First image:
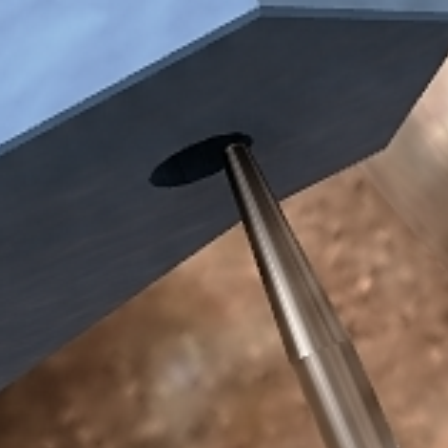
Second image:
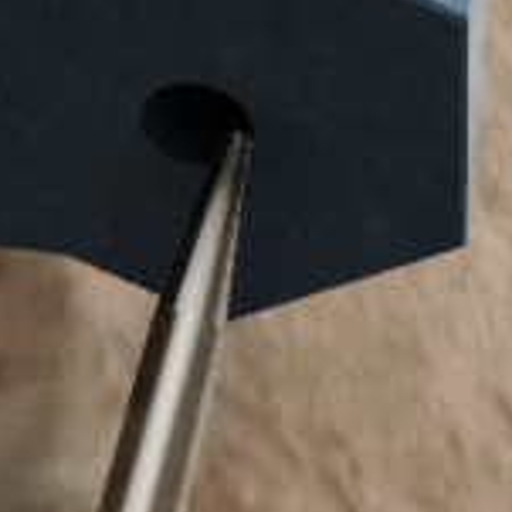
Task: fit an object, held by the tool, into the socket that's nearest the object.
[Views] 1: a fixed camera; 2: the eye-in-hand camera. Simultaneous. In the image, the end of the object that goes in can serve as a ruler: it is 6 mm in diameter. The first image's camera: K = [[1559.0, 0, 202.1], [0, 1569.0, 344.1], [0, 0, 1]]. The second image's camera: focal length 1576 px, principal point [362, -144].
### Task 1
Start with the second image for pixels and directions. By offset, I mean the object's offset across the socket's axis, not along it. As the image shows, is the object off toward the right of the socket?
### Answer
Yes
